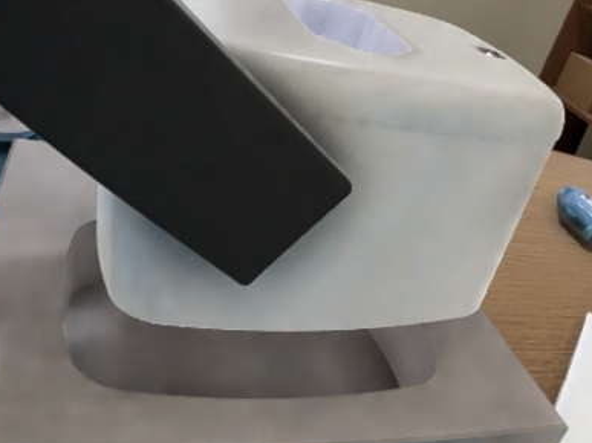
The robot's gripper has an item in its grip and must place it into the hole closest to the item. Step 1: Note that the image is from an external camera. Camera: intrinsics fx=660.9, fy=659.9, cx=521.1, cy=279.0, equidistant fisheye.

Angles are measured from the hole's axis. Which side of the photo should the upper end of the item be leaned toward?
The right.
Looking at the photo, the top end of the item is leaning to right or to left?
left
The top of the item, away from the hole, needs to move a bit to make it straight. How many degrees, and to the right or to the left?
3° to the right
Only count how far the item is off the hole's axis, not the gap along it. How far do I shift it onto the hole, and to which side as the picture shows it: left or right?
5.2 mm to the left
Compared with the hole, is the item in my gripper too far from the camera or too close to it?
It's too far from the camera.
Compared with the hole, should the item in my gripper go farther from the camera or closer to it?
It should go closer to the camera.
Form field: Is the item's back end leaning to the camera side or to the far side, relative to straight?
The back end leans 2° to the camera side.
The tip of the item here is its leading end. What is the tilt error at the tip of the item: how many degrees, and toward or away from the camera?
2° away from the camera
